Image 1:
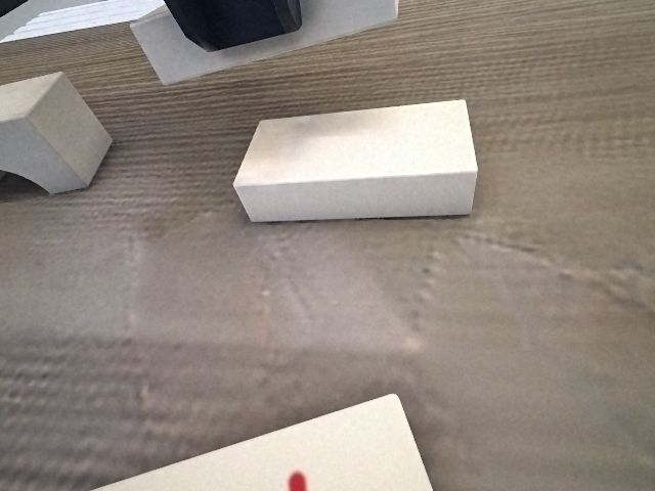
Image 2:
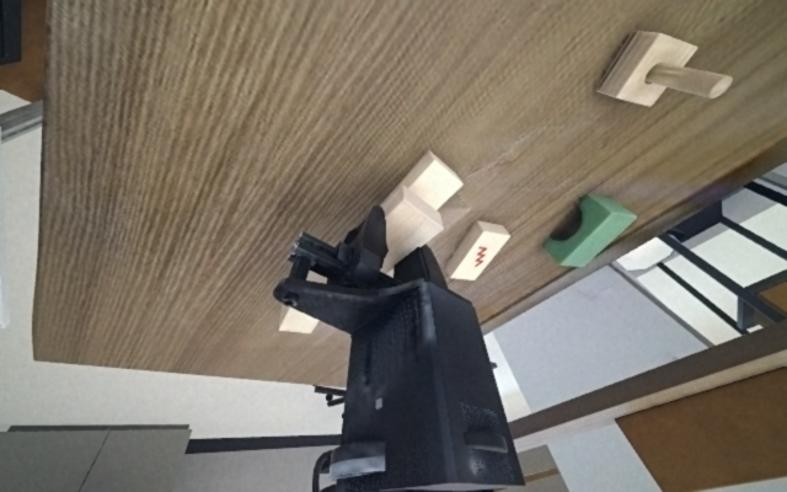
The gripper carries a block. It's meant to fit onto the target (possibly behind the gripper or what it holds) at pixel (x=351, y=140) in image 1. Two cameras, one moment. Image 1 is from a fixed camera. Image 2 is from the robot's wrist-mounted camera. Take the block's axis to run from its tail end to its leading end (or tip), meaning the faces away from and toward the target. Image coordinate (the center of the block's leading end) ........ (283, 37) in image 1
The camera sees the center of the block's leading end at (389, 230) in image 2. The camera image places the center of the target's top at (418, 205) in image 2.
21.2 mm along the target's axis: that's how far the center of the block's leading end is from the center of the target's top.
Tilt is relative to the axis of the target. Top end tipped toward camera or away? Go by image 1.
away
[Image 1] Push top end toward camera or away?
toward
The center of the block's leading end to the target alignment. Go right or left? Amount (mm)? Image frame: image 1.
11.8 mm right
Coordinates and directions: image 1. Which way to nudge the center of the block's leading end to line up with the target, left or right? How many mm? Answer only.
11.8 mm right
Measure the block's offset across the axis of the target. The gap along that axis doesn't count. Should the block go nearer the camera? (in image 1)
Yes
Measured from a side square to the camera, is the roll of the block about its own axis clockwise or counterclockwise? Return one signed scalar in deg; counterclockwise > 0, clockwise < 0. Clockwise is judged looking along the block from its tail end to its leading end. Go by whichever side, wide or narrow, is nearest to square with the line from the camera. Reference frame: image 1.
-18
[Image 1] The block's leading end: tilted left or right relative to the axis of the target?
right
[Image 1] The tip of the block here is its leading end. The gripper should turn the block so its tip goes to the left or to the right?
So the tip goes to the left.
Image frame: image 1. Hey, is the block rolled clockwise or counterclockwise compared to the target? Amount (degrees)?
0 deg
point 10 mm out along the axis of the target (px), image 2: (421, 214)
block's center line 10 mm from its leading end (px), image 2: (389, 241)
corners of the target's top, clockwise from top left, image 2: (435, 159), (464, 184), (405, 241), (374, 225)
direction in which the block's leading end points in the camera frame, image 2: [-0.01, -0.70, 0.71]
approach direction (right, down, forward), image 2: [-0.17, -0.69, 0.71]
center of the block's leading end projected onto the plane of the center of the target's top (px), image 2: (384, 210)
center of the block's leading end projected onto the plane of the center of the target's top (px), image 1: (302, 110)
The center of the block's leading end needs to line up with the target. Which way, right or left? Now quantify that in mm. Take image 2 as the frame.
23.5 mm right
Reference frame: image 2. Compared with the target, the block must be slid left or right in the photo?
Right
